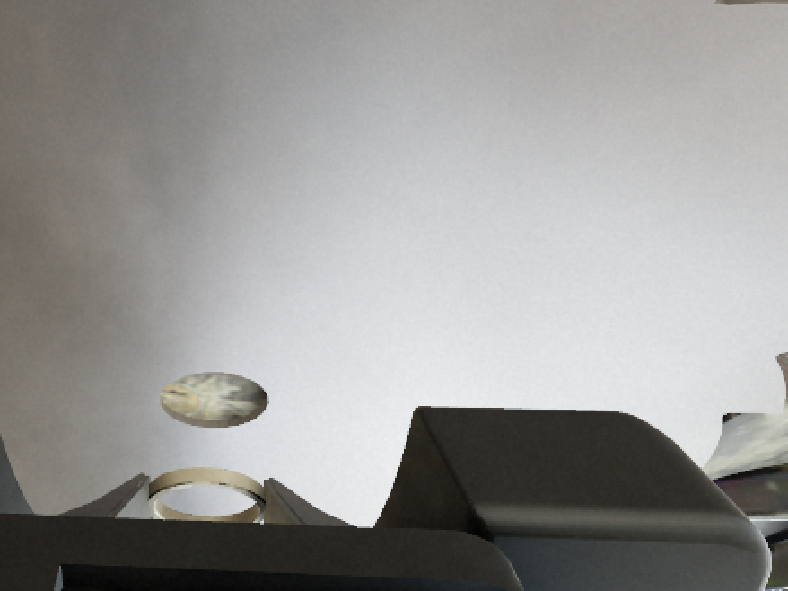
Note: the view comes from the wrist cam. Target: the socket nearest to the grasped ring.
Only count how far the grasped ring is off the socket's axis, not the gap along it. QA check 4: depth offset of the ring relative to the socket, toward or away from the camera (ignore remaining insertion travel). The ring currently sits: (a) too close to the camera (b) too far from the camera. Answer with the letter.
b
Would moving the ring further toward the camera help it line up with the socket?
Yes
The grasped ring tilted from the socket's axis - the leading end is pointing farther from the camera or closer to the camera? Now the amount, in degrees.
1.1° farther
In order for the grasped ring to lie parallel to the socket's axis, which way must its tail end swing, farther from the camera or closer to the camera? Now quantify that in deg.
1.1° farther
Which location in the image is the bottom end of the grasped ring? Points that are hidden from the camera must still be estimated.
(206, 494)
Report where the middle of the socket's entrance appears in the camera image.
(213, 401)
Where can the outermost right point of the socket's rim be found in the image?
(269, 402)
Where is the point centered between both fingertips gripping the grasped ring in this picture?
(204, 491)
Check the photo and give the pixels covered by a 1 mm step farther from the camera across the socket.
1.8
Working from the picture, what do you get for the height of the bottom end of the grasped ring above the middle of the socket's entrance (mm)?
21.5
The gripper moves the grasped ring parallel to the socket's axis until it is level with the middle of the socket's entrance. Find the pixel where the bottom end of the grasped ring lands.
(205, 408)
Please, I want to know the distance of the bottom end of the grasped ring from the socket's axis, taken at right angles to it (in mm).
4.3
